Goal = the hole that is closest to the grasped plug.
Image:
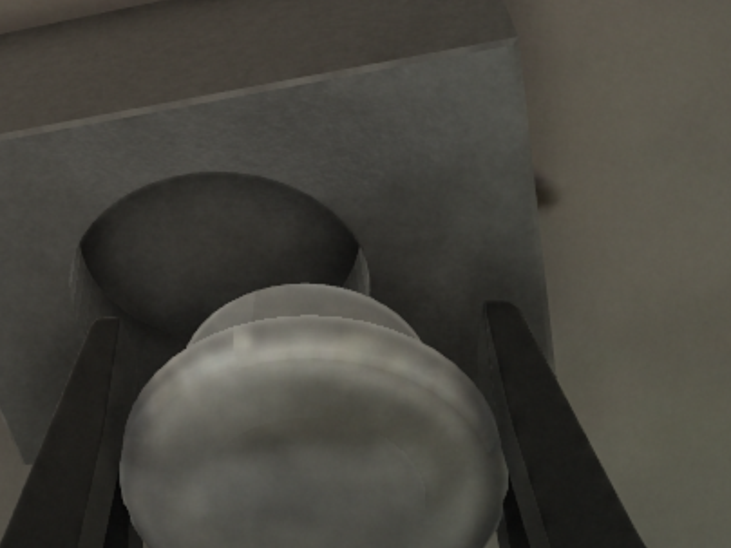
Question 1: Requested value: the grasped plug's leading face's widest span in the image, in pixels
256 px
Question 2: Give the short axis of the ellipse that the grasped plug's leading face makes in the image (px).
194 px
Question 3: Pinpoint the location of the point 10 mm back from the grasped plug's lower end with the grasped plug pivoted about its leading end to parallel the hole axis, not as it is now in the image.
(309, 448)
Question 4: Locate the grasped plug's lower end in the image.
(304, 384)
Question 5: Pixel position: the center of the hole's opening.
(218, 292)
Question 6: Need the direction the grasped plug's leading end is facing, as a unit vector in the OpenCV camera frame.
[0.10, -0.48, 0.87]
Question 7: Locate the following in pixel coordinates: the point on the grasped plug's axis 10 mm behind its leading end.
(307, 444)
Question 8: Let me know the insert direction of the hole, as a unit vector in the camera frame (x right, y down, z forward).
[0.07, -0.54, 0.84]
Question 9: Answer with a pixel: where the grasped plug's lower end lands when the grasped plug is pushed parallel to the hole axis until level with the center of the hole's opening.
(299, 328)
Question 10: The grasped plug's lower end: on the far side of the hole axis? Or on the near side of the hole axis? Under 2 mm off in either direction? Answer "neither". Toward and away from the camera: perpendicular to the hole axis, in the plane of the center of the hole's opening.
Far side
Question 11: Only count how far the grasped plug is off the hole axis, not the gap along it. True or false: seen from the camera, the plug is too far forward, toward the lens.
False
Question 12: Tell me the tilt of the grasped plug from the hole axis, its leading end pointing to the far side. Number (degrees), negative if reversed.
+4
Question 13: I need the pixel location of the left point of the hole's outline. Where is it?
(70, 296)
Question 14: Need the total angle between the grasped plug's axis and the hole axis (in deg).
4°
